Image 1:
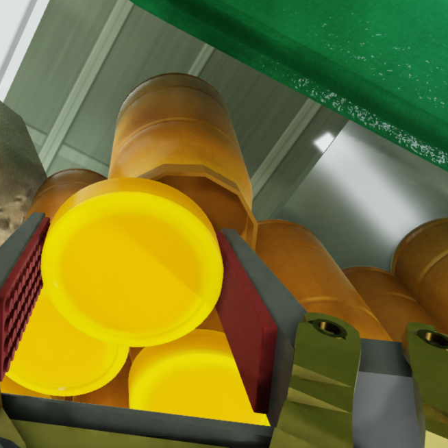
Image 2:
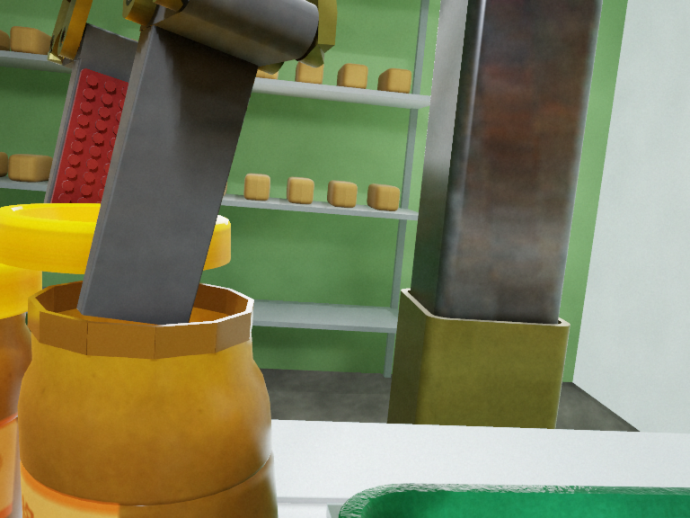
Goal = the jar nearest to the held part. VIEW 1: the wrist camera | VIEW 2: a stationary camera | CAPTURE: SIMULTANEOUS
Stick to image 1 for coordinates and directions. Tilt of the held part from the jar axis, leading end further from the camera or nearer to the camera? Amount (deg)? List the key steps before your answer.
If it were straight, the held part would be seen about 35° from end-on
It's seen about 36° from end-on
Its rear end leans 36 - 35 = 1° further from the camera, so its leading end points nearer to the camera
Answer: nearer, 1 deg
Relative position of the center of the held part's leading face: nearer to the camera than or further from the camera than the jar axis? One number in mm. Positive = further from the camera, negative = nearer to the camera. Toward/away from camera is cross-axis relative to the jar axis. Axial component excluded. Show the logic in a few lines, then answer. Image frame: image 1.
Image 1: leading end at (130, 255), jar at (181, 238)
Image 2: leading end at (116, 254), jar at (147, 298)
Let g be the gap along the axis, d the offset away from image 1's camera, and s the offset to the right in image 1
s ≈ -18.3 mm
In image 1 it looks 3.1 mm out along the axis: 0.55 g + 0.83 d + 0.09 s = 3.1
In image 2 it looks 11.2 mm out along the axis: 0.98 g - 0.1 d - 0.2 s = 11.2
Solving: g = 7.8 mm, d = 0.6 mm
Answer: 0.6
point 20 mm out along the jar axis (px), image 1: (189, 275)
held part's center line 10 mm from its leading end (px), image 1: (129, 275)
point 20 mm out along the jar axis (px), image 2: (151, 216)
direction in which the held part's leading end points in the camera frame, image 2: [-0.07, 0.99, 0.14]
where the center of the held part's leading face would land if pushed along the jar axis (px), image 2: (115, 284)
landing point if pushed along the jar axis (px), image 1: (130, 242)
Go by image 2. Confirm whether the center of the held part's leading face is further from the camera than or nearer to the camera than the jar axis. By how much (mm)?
further, 16.4 mm
